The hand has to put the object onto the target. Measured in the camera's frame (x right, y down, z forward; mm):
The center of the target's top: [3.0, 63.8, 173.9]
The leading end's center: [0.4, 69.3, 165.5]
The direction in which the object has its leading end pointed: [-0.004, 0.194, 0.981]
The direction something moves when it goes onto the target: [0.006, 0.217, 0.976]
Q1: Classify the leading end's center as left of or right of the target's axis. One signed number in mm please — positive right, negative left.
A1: -2.5
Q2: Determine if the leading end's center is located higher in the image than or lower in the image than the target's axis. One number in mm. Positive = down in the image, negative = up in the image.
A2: 7.2
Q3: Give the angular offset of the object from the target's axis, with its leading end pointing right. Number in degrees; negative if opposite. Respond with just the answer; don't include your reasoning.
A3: -1
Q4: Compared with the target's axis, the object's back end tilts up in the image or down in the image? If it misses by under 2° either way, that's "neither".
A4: neither
